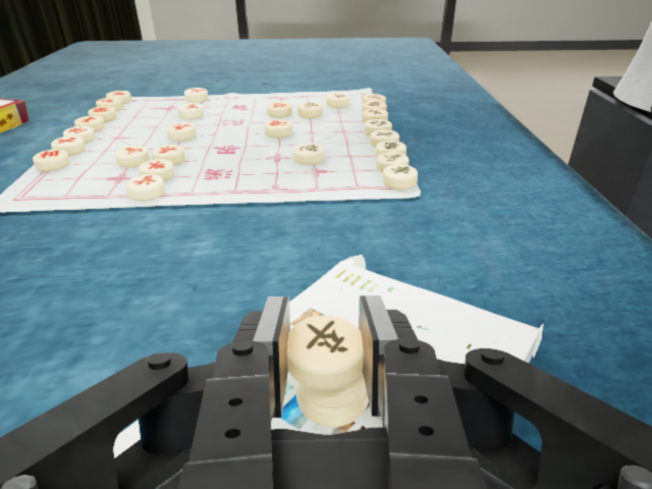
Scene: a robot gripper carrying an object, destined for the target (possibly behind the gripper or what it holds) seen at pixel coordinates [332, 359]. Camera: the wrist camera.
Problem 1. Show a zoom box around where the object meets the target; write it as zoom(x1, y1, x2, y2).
zoom(260, 290, 410, 440)
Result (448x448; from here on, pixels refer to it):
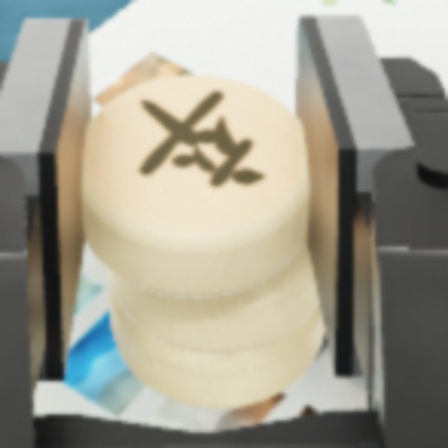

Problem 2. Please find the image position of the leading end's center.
[195, 213]

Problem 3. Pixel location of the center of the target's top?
[218, 208]

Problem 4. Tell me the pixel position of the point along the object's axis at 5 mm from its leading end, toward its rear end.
[195, 180]

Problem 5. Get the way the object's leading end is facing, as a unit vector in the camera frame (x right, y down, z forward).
[0.00, 0.85, 0.53]

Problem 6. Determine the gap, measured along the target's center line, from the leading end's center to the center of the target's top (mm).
2.2

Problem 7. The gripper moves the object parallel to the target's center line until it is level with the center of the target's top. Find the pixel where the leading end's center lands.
[195, 227]

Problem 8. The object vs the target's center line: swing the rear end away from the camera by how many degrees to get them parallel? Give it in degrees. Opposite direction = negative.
-1

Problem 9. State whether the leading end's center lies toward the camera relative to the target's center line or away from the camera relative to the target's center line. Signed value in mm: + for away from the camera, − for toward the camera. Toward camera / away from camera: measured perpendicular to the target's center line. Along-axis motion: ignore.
-2.9

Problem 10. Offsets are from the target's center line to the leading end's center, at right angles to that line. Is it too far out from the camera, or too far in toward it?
Too far in toward the camera, 2.9 mm.
